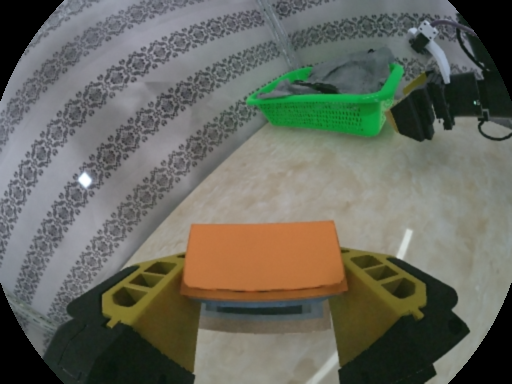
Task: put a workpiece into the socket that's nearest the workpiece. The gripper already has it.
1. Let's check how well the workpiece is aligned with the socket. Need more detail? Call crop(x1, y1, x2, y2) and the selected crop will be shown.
crop(200, 190, 390, 380)
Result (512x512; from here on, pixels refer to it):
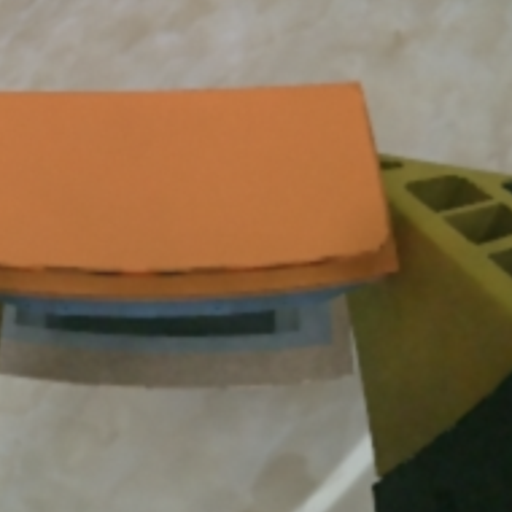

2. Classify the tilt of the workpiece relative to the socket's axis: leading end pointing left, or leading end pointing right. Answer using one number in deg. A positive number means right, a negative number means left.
0

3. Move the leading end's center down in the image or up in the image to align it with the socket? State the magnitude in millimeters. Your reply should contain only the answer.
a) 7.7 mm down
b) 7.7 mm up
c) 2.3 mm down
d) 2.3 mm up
c

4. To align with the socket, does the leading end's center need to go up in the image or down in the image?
down

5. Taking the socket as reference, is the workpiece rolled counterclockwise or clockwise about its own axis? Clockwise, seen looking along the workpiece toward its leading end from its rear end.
counterclockwise

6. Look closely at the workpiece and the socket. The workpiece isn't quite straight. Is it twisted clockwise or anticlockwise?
anticlockwise
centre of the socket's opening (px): (158, 264)
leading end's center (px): (171, 249)
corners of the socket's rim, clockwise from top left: (30, 189), (292, 193), (300, 331), (14, 324)
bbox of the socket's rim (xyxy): [14, 189, 300, 331]
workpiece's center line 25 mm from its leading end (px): (171, 223)
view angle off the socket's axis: 9°
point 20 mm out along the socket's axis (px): (155, 249)
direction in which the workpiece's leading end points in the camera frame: [0.04, 0.63, 0.78]
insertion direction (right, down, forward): [0.04, 0.62, 0.78]
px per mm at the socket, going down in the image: 3.9

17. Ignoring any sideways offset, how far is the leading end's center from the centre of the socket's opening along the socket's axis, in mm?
Unclear when looking along the axis: about 0 to 13 mm. A look from the side would settle it.
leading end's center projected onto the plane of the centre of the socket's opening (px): (171, 255)
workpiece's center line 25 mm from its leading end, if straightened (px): (171, 224)
